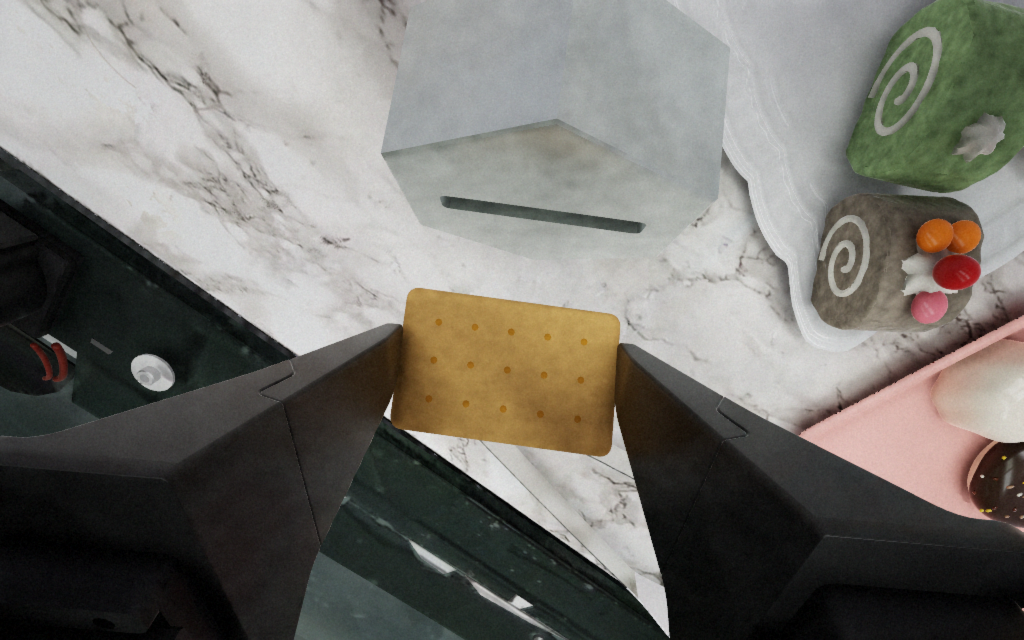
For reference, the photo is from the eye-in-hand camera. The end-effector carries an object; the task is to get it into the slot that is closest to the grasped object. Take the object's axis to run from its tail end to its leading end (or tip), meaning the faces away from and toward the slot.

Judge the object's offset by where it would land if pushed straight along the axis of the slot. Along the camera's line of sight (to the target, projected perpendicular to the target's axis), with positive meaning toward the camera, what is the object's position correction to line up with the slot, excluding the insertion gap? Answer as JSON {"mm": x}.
{"mm": -4}
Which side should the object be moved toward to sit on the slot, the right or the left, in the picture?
right
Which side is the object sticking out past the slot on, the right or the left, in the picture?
left
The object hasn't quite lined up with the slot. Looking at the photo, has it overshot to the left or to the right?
It has overshot to the left.
